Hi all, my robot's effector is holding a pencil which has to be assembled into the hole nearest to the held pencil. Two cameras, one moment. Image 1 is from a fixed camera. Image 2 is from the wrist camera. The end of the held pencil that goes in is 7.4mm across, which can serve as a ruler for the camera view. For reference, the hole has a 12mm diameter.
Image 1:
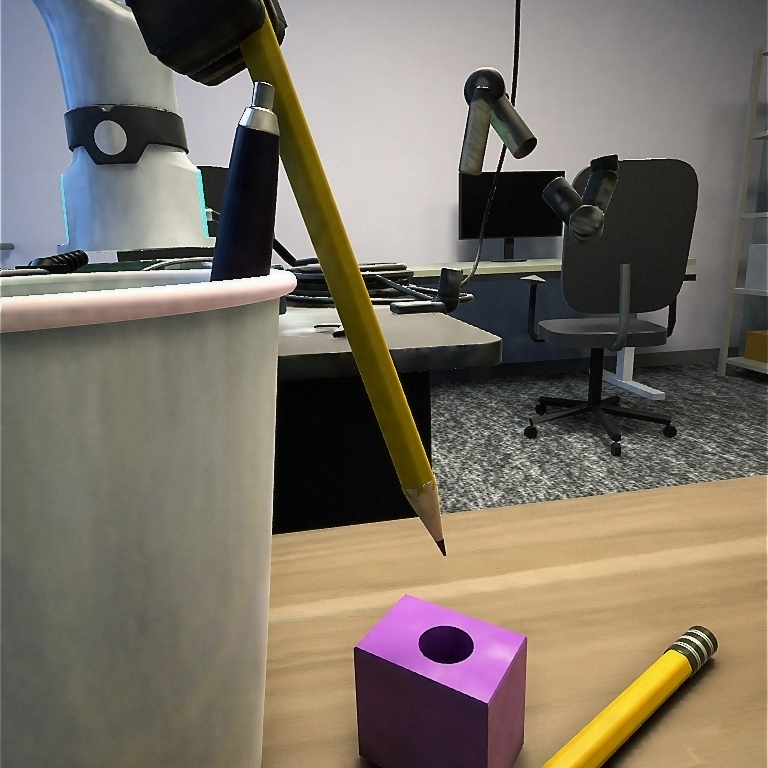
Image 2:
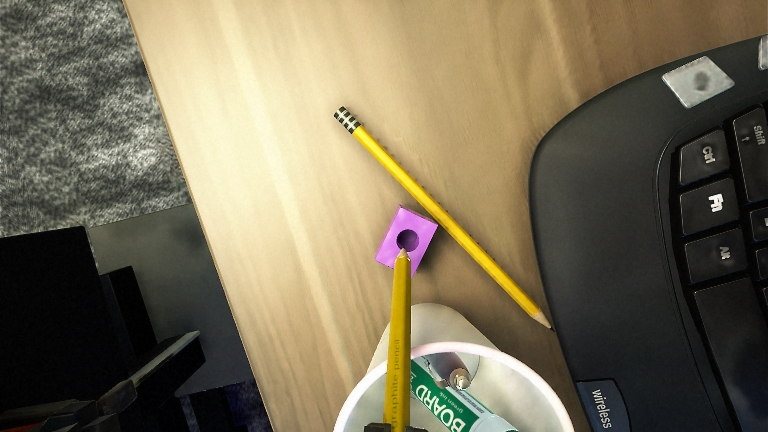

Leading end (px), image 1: [445, 555]
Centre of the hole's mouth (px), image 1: [445, 643]
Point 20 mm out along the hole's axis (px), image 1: [445, 561]
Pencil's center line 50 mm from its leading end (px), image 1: [364, 334]
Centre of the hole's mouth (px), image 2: [407, 240]
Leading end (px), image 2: [403, 246]
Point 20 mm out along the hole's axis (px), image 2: [409, 246]
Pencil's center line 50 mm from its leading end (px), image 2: [401, 305]
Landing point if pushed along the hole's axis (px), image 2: [402, 240]
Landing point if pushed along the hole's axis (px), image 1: [445, 635]
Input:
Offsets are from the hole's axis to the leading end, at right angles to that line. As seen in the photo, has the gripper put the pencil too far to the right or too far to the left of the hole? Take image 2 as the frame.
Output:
It has put it too far to the left.
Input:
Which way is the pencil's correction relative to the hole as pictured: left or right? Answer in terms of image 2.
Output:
Right
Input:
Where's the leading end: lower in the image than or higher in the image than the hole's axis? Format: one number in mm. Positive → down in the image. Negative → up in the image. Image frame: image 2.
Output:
0.1
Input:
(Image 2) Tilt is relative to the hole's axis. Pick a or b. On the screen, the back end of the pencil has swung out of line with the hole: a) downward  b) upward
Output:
a
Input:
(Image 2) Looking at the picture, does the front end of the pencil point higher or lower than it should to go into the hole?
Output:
higher
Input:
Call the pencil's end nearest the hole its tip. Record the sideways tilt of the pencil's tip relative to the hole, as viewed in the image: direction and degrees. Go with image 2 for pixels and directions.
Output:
Right, 3°
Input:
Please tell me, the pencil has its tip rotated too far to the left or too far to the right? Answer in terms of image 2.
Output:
Too far to the right.
